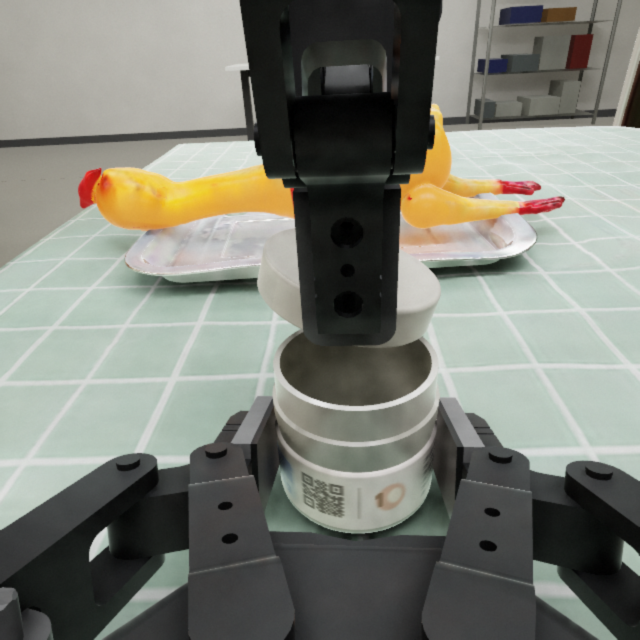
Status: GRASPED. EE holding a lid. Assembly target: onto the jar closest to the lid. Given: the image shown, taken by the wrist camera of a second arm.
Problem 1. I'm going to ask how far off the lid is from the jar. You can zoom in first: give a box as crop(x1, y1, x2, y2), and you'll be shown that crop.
crop(200, 200, 520, 520)
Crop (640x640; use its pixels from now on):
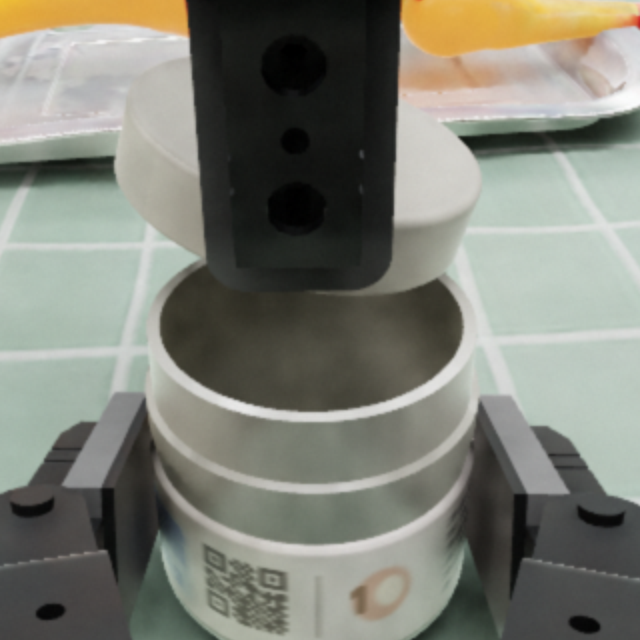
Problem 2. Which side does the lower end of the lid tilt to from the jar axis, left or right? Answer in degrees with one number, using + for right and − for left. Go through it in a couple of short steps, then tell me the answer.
Lower end at (288, 193)
10 mm back along its center line: (305, 134)
If it were straight, that would be at (287, 132)
The difference has a component of 18.1 px right
At about 6.83 px/mm, that's 18.1 / 6.83 = 2.7 mm
Its upper end leans asin(2.7 / 10) = 16° that way, so its lower end points left
So: -16
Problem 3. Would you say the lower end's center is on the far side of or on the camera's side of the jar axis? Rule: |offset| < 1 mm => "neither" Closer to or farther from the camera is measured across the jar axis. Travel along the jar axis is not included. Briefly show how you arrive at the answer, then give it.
Lower end at (288, 193), jar at (309, 314)
Gap along the axis ≈ 9.8 mm
Pushed straight on, it lands at (289, 249)
Its miss has a component of 64.6 px away from the camera
Scale that way ≈ 3.57 px/mm
Offset = 64.6 / 3.57 = 18.1 mm
So: far side
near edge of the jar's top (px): (312, 422)
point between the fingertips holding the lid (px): (299, 148)
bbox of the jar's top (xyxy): [144, 234, 475, 420]
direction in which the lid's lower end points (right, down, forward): [-0.22, 0.84, 0.50]
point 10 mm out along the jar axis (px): (308, 252)
